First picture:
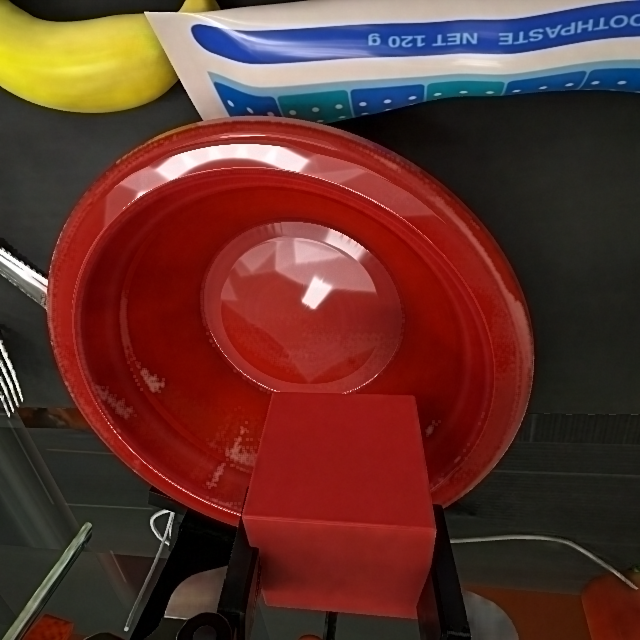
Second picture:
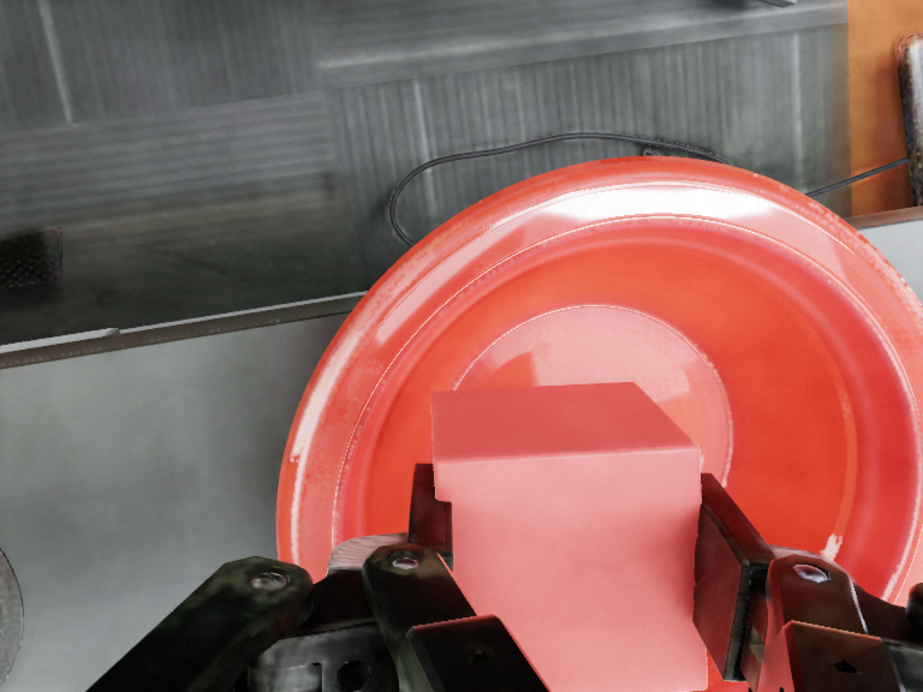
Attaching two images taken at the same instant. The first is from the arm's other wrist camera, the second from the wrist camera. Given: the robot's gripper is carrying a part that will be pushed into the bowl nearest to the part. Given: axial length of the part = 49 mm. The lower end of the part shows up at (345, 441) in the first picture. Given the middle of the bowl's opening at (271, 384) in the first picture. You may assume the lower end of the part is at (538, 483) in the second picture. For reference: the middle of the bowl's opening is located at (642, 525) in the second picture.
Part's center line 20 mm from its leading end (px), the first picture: (343, 489)
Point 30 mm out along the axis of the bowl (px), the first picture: (246, 443)
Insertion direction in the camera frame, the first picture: [0.16, -0.48, 0.86]
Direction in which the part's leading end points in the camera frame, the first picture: [0.07, -0.55, 0.83]
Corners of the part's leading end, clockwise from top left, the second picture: (430, 390), (641, 380), (642, 572), (439, 583)
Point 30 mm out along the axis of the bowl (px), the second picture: (689, 585)
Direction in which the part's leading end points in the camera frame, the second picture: [-0.04, -0.16, 0.99]
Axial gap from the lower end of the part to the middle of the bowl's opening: 7.1 mm
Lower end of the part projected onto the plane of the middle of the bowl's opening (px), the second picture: (532, 471)
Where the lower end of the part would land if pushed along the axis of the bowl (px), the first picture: (347, 427)
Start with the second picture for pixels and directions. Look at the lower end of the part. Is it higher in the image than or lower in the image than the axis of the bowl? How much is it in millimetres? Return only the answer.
15.7 mm higher
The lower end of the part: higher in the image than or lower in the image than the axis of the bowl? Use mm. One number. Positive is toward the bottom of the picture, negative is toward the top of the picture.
-15.7
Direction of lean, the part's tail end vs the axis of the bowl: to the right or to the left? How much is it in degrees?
5.6° left
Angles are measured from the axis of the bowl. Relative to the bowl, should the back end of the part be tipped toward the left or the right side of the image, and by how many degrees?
Toward the right side, 5.6 degrees
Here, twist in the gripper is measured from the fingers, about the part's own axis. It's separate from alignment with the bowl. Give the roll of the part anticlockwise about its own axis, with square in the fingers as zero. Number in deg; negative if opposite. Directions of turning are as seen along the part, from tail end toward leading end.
5.3
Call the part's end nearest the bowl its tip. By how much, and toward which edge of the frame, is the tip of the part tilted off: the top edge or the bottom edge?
4.3° toward the bottom edge
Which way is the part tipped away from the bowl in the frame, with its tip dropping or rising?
dropping
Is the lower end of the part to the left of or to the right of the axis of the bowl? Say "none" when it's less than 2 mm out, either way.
Left
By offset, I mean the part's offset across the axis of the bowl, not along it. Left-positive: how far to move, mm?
-28.2 mm
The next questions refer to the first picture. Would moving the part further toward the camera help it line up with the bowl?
Yes
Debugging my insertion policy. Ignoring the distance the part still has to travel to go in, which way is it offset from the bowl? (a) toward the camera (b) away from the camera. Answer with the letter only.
b
